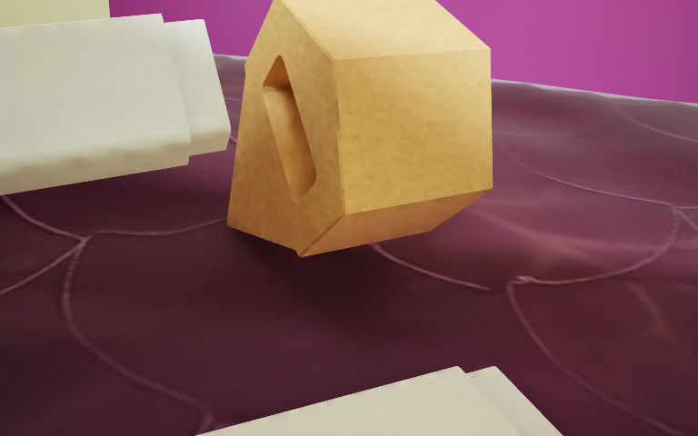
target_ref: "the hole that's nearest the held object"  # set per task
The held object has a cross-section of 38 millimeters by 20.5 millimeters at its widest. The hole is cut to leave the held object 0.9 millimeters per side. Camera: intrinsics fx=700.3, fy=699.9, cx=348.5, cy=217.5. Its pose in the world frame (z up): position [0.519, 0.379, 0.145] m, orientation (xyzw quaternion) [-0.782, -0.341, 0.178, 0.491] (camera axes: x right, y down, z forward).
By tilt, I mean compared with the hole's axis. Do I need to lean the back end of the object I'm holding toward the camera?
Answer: Yes.
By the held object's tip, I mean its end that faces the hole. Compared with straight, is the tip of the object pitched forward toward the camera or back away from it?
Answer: The tip is pitched forward toward the camera.
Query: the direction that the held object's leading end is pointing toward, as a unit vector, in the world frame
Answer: [0.39, 0.92, 0.07]
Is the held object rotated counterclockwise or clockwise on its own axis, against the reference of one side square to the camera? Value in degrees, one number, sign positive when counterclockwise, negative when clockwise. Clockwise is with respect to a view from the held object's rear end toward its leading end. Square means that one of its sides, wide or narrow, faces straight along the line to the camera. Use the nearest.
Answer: 26
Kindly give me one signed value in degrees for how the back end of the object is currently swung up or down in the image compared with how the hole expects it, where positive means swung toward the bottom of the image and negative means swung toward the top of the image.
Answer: +2°
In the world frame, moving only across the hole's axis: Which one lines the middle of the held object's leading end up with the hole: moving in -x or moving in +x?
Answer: +x
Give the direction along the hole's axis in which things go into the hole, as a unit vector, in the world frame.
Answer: [0.30, 0.95, 0.00]
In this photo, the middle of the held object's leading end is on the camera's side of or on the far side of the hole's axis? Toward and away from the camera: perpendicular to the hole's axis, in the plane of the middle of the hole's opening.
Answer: far side
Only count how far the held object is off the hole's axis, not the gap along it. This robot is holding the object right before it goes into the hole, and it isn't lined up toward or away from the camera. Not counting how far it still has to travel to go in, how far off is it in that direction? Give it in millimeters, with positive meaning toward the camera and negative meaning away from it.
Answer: -2 mm
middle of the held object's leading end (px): (214, 85)
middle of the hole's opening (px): (287, 130)
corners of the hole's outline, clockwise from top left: (280, 49), (318, 178), (294, 207), (260, 88)
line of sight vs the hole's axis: 68°
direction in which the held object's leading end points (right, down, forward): [0.93, -0.19, 0.32]
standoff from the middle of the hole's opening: 19 mm
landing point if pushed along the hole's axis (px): (279, 80)
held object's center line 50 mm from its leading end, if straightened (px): (17, 102)
